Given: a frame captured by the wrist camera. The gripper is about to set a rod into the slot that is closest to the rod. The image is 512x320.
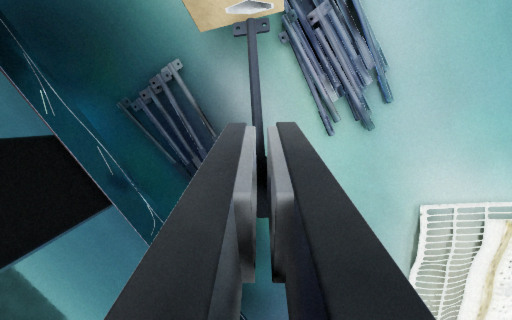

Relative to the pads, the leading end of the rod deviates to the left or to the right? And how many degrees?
3 degrees left
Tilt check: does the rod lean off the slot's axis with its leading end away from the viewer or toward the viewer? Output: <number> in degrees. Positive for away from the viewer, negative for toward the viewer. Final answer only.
-1
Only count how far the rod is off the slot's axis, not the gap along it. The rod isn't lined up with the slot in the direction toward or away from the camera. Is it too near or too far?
Too far
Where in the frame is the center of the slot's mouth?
(249, 7)
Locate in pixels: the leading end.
(250, 20)
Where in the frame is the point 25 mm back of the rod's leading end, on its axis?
(253, 65)
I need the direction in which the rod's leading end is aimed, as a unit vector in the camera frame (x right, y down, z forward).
[-0.06, -0.98, 0.18]
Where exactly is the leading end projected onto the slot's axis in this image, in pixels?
(249, 13)
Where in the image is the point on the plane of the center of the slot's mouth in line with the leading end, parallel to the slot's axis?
(250, 14)
